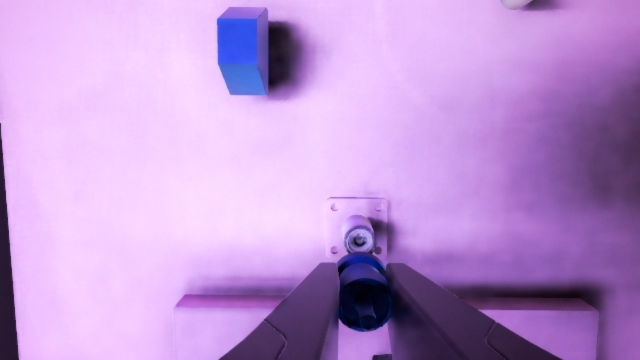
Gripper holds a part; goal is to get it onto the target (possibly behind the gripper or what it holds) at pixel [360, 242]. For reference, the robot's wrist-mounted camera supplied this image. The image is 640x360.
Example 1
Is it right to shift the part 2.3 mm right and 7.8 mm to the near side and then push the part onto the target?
Not yet. Swing the part's rear end 5.7 degrees to the near side, pivoting on its leading end. Then make that move, and slide it straight on.
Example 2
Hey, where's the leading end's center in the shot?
[359, 277]
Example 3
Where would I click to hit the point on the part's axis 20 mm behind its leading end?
[367, 318]
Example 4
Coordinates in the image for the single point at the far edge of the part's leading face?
[365, 302]
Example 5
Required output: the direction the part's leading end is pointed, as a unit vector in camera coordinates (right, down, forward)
[0.00, -0.21, 0.98]
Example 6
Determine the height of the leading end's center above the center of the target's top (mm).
2.5 mm
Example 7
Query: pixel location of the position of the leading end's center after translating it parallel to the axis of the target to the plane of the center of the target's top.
[358, 273]
